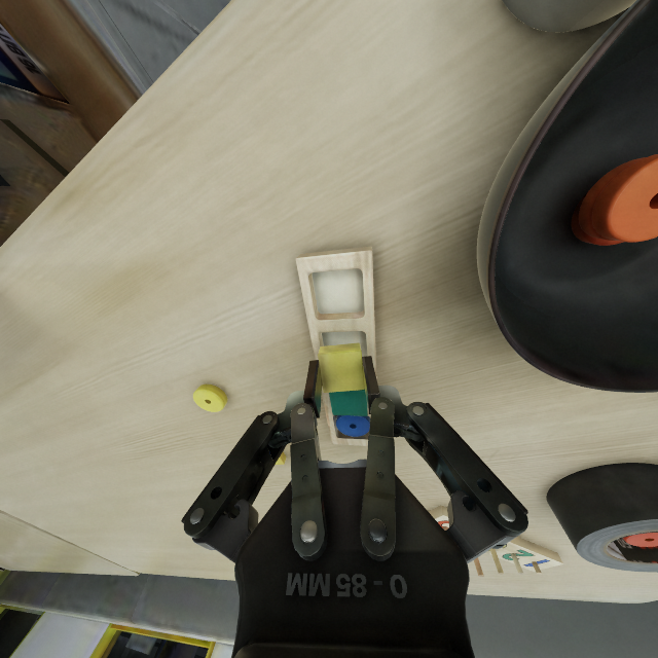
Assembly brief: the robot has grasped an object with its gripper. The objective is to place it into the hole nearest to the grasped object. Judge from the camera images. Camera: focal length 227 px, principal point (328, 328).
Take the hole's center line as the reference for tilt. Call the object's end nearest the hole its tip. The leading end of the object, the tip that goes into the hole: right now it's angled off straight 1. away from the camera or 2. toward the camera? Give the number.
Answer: 1
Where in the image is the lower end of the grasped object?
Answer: (341, 362)
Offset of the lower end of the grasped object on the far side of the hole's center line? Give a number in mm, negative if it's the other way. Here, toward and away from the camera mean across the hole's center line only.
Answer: 0
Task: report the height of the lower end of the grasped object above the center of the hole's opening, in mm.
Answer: 15 mm
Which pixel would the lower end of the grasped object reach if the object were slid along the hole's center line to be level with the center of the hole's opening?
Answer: (343, 351)
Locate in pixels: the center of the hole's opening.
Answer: (343, 351)
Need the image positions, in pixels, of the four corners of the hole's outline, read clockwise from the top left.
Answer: (317, 332), (366, 330), (368, 368), (324, 369)
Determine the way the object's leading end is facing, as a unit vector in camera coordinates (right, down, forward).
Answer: [0.06, -0.28, 0.96]
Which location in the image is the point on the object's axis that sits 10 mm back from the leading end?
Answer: (341, 368)
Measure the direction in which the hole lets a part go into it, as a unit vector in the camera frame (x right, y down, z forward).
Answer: [0.13, -0.50, 0.85]
